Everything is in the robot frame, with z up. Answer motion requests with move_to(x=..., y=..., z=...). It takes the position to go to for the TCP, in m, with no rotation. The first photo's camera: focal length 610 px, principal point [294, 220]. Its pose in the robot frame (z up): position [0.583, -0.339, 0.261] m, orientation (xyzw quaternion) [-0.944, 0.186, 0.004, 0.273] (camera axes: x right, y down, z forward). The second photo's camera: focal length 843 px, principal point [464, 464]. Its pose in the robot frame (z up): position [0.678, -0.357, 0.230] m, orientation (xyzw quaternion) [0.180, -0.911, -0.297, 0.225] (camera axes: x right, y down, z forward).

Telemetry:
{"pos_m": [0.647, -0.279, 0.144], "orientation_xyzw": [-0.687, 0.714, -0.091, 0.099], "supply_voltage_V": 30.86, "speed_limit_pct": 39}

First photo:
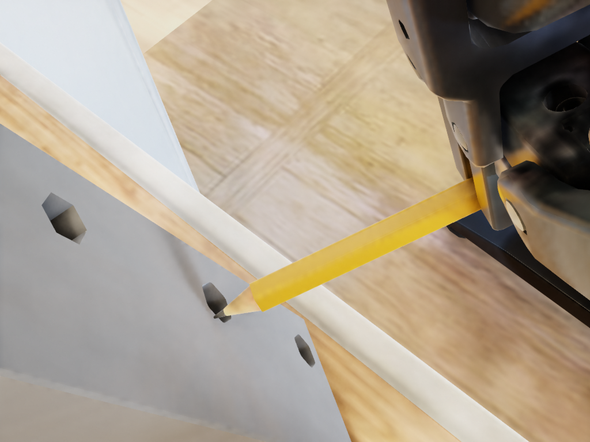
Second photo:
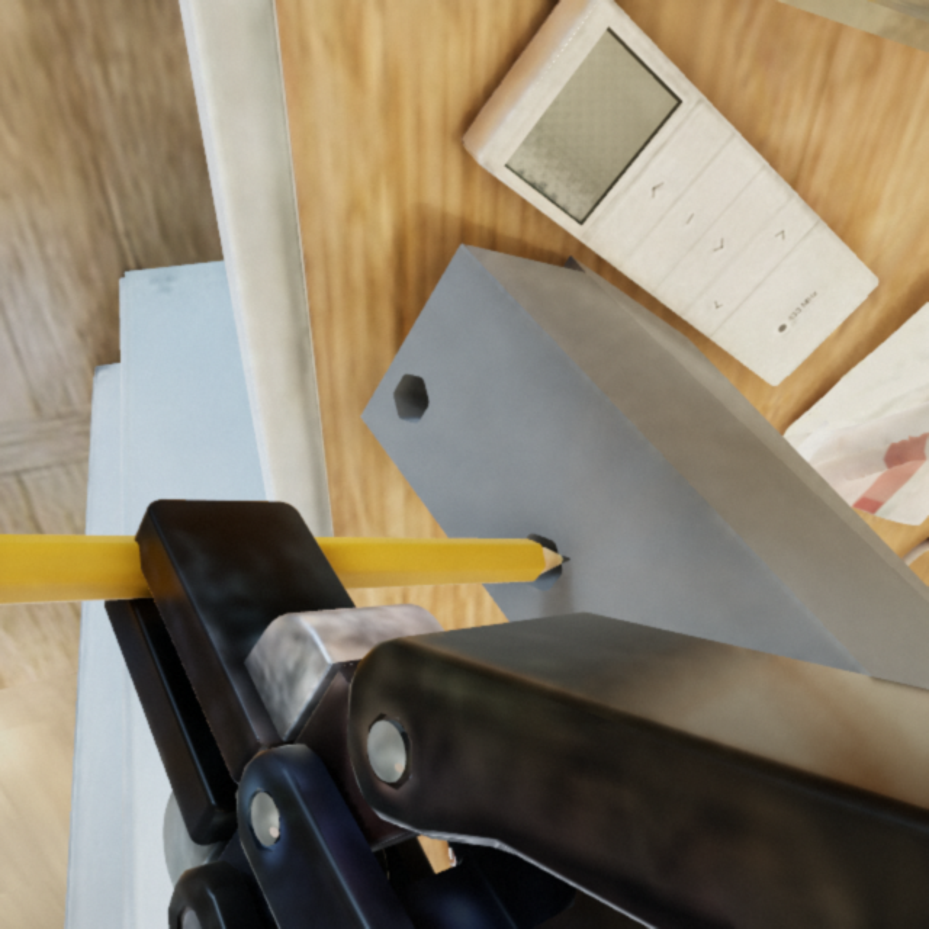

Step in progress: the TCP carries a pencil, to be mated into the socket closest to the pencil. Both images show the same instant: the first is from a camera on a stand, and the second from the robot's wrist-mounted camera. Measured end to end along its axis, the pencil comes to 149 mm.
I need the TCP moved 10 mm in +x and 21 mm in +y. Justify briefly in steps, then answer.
Now at [0.647, -0.279, 0.144]
Move by [0.010, 0.021, 0.000]
x: 0.647 + 0.010 = 0.657
y: -0.279 + 0.021 = -0.258
z: 0.144 + 0.000 = 0.144
Answer: move_to(x=0.657, y=-0.258, z=0.144)
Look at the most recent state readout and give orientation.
[-0.687, 0.714, -0.091, 0.099]
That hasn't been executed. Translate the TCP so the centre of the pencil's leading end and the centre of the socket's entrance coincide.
move_to(x=0.648, y=-0.273, z=0.139)
